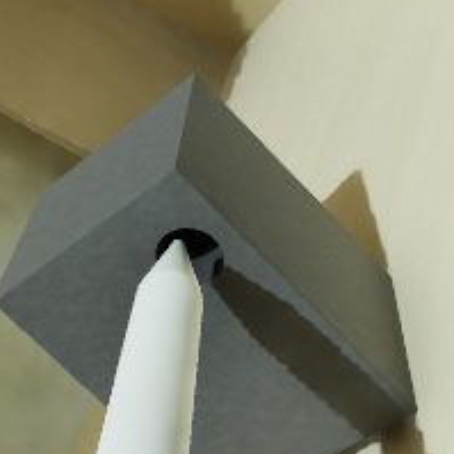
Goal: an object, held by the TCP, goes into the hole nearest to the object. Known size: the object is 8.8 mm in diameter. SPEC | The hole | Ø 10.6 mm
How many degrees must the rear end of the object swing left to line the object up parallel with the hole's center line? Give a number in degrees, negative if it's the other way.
0

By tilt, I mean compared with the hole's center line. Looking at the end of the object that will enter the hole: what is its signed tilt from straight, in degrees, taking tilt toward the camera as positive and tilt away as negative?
-10°

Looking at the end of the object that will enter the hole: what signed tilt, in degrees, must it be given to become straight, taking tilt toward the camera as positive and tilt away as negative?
10°

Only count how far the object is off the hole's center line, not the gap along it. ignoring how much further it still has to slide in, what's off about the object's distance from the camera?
it's too close

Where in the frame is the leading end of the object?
(178, 243)

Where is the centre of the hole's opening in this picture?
(189, 257)

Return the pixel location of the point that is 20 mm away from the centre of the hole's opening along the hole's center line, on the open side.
(175, 348)

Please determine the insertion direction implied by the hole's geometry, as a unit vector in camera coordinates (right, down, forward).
[0.19, -0.38, 0.90]

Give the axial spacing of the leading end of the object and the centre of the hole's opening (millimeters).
1.3 mm

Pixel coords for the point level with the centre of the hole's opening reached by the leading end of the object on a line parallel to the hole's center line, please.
(179, 238)
